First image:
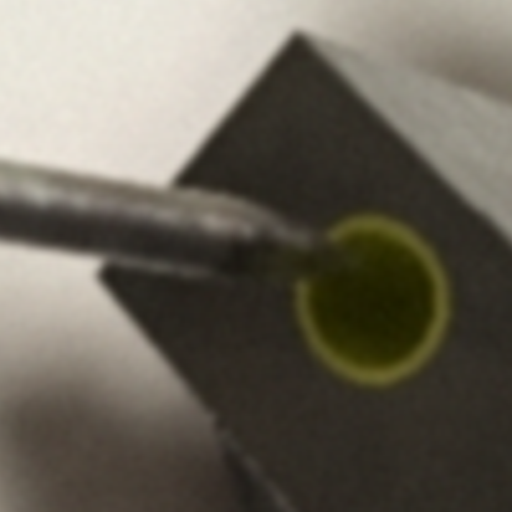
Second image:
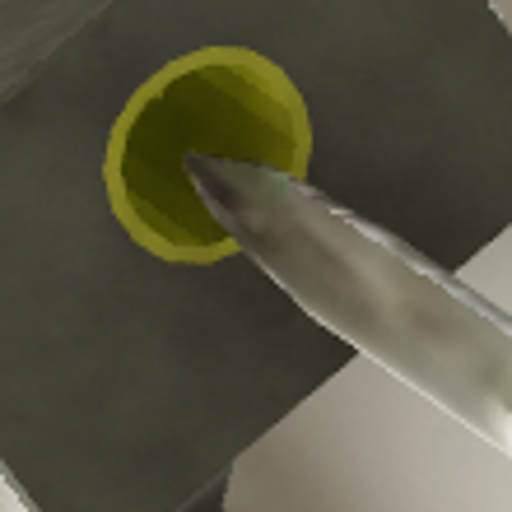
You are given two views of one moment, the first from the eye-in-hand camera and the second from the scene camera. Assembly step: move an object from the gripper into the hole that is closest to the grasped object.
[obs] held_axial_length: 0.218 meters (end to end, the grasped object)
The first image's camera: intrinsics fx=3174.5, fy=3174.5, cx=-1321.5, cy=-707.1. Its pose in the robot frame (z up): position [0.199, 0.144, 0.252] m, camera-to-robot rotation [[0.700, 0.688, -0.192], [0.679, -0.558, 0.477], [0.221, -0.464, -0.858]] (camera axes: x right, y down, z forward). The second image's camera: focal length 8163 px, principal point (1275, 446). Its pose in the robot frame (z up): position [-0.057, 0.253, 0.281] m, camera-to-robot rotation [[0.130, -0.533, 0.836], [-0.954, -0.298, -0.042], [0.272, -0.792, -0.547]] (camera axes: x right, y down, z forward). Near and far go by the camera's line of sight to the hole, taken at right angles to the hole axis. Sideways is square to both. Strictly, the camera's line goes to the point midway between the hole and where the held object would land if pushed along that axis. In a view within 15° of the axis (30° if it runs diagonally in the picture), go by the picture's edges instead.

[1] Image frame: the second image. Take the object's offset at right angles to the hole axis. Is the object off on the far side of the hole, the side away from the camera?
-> No

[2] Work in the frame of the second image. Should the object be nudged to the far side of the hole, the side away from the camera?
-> Yes

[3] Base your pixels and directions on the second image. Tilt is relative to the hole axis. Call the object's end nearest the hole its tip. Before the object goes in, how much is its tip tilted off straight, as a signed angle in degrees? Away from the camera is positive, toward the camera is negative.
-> -6°

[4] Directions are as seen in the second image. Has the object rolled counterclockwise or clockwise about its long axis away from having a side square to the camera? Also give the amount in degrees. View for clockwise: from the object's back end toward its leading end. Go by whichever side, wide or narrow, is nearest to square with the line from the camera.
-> 11° clockwise

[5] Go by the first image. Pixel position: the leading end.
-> (356, 260)

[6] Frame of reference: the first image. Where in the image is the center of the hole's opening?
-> (370, 299)

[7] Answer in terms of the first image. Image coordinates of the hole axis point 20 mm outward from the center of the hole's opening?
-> (179, 238)

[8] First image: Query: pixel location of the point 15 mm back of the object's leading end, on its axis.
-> (206, 235)

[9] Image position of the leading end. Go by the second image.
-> (186, 159)

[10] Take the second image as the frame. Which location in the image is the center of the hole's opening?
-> (208, 155)

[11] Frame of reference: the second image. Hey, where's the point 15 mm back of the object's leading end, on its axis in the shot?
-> (343, 268)

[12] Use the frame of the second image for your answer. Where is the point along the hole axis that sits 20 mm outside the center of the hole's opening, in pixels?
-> (390, 284)

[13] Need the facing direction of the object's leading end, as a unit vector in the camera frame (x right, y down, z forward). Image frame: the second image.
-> [-0.60, -0.38, 0.70]

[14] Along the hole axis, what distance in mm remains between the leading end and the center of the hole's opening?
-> 1.9 mm

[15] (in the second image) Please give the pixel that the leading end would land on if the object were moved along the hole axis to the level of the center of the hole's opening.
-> (169, 147)

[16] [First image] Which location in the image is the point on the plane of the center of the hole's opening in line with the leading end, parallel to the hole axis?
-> (373, 265)
